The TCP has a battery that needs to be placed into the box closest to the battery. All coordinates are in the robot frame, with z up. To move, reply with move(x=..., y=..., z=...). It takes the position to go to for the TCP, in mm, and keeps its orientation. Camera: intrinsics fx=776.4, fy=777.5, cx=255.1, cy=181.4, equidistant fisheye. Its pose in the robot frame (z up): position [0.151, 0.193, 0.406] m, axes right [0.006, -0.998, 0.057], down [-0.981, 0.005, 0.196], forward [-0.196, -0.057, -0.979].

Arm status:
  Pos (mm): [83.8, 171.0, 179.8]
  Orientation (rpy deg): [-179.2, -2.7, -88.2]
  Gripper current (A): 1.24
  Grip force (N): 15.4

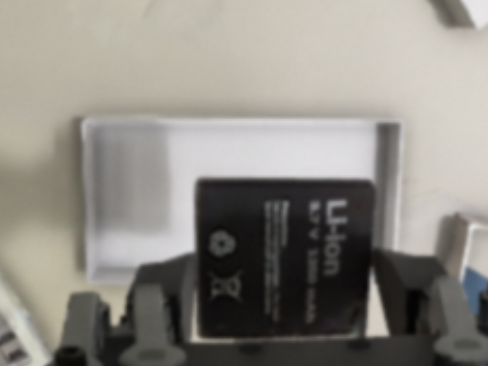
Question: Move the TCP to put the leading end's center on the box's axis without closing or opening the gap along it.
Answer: move(x=66.1, y=176.9, z=179.8)
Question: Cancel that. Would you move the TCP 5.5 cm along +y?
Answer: move(x=83.8, y=226.0, z=179.8)
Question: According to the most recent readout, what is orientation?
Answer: [-179.2, -2.7, -88.2]
